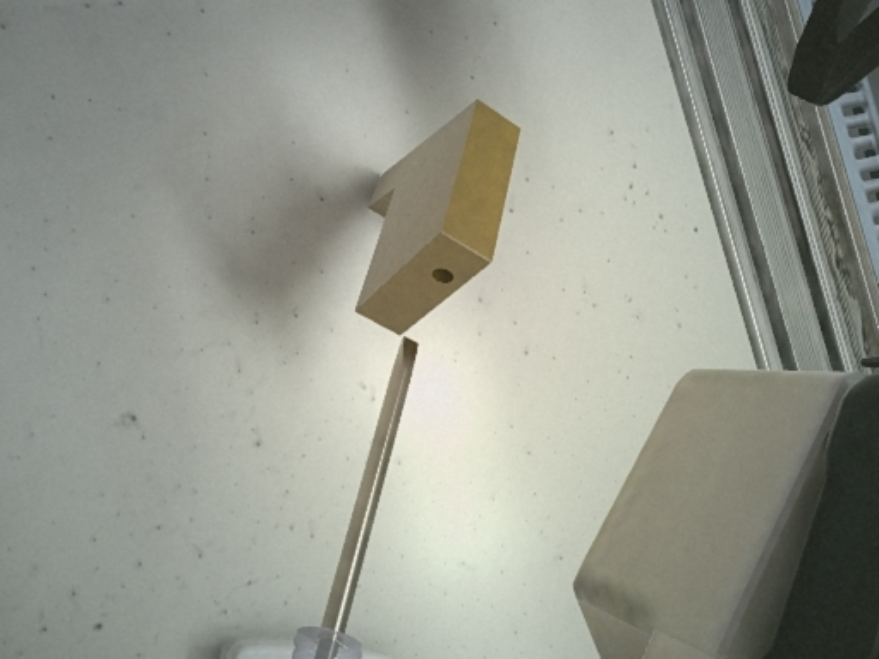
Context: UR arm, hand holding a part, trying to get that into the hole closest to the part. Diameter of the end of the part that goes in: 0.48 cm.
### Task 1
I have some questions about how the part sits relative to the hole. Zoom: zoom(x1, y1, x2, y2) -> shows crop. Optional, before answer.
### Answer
zoom(300, 220, 530, 450)
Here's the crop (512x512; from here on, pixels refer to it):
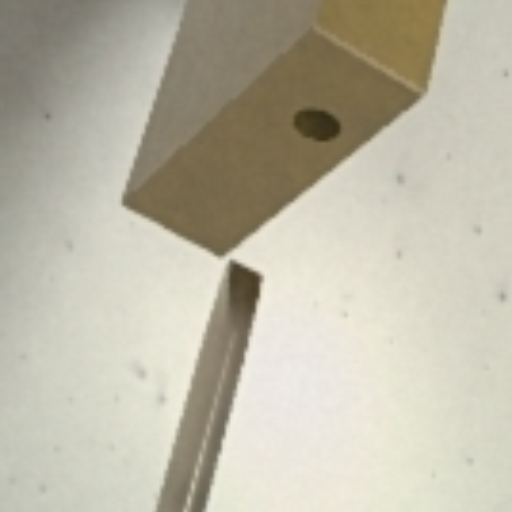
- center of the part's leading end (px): [245, 267]
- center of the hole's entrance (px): [317, 124]
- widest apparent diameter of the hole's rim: 50 px
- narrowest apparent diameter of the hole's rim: 31 px
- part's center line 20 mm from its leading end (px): [203, 425]
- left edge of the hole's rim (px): [292, 118]
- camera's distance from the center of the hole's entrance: 20.9 cm
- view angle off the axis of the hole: 51°
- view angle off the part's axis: 56°
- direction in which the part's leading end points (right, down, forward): [0.20, -0.80, 0.57]
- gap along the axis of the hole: 20 mm
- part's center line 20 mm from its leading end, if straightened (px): [203, 424]
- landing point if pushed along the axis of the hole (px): [283, 128]

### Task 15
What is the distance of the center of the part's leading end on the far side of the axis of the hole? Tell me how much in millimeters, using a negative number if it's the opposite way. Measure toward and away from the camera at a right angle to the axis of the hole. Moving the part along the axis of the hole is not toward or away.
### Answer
2

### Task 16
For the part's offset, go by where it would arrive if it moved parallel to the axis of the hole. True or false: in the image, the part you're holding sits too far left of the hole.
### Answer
True

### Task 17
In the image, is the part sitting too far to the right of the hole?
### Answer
No
